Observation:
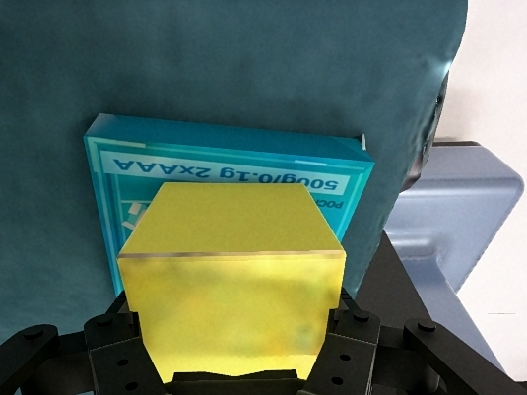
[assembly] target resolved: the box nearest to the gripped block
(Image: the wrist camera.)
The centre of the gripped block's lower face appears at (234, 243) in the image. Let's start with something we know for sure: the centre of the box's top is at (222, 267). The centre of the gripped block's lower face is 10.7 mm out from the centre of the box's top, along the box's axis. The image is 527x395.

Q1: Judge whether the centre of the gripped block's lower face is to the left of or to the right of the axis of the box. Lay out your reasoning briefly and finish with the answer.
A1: Leading end at (234, 243), box at (222, 267)
Gap along the axis ≈ 10.7 mm
Pushed straight on, it lands at (233, 230)
Its miss has a component of 11.4 px to the right
Scale that way ≈ 1.68 px/mm
Offset = 11.4 / 1.68 = 6.8 mm
So: Right
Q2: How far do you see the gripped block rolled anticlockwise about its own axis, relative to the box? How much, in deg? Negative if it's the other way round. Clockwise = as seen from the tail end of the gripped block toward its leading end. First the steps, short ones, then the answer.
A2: Across its leading end, its midline runs from (168, 243) to (298, 242)
Matched to the box, that would run from (168, 237) to (297, 248)
So it's rolled about 6° anticlockwise
So: 6
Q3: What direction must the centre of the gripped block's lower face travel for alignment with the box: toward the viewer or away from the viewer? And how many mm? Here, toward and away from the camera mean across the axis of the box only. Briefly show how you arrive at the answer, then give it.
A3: Leading end at (234, 243), box at (222, 267)
Gap along the axis ≈ 10.7 mm
Pushed straight on, it lands at (233, 230)
Its miss has a component of 37.0 px toward the viewer
Scale that way ≈ 1.21 px/mm
Offset = 37.0 / 1.21 = 30.6 mm
So: 30.6 mm away
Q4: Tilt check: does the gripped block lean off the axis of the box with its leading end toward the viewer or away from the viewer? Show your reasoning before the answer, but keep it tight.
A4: If it were straight, the gripped block would be seen about 43° from end-on
It's seen about 28° from end-on
Its tail end leans 43 - 28 = 15° toward the viewer, so its leading end points away from the viewer
So: Away
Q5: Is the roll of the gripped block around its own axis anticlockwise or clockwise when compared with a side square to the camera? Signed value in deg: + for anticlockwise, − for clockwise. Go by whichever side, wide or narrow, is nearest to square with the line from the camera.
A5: 0
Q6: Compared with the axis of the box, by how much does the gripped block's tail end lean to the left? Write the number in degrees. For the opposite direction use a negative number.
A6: 1
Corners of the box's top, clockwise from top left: (81, 132), (375, 161), (299, 341), (123, 335)
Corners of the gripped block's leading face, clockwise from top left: (162, 181), (304, 181), (293, 294), (174, 296)
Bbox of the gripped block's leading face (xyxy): [162, 181, 304, 296]
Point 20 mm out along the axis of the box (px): (222, 292)
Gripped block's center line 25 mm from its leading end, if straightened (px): (235, 278)
